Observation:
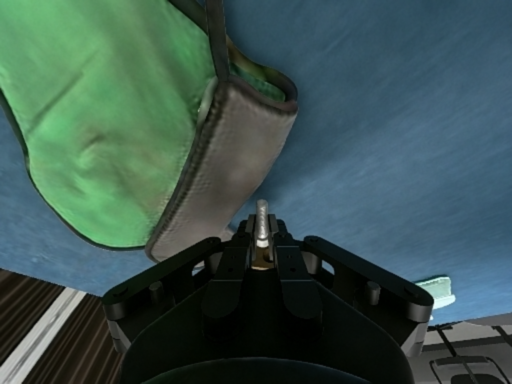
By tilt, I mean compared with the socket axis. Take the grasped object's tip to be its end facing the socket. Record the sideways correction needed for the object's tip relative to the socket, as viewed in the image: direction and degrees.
Right, 7°
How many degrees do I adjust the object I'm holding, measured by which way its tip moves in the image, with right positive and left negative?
7°
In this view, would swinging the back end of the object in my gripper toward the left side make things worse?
No
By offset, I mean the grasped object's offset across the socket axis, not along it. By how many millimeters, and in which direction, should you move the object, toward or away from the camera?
3.2 mm toward the camera
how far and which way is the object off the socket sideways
4.9 mm left
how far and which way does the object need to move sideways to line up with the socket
4.9 mm right
